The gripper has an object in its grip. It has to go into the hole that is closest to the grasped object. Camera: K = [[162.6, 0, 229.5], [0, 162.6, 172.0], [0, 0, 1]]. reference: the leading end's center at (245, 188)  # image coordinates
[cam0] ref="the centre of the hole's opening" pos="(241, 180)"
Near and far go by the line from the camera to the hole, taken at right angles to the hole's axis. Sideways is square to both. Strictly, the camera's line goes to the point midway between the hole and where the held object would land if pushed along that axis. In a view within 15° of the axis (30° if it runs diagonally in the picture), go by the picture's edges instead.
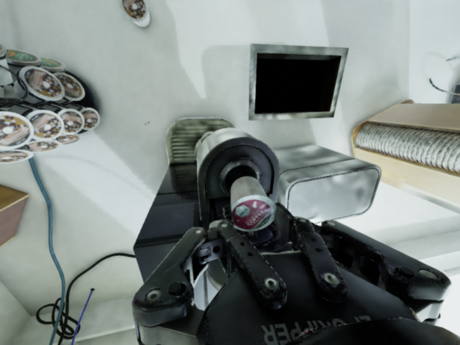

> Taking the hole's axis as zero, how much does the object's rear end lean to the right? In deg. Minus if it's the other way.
-9.0
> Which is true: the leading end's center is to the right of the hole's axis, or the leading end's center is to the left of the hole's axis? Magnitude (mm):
0.1 mm left
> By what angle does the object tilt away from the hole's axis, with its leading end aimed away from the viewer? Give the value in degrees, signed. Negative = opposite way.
-3.1
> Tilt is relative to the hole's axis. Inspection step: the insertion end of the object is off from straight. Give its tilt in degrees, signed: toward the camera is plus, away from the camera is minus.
3.1°
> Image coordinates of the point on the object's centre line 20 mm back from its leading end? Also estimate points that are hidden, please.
(248, 199)
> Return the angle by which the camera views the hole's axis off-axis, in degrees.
29.6
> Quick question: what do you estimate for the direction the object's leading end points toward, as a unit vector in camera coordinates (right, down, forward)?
[-0.08, -0.50, 0.86]
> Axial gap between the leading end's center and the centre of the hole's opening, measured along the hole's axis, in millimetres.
Hard to tell from this far: probably 3 to 26 mm. A closer look would settle it.
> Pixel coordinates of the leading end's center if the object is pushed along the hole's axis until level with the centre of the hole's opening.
(241, 180)
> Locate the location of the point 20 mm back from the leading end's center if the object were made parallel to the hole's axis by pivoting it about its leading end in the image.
(250, 197)
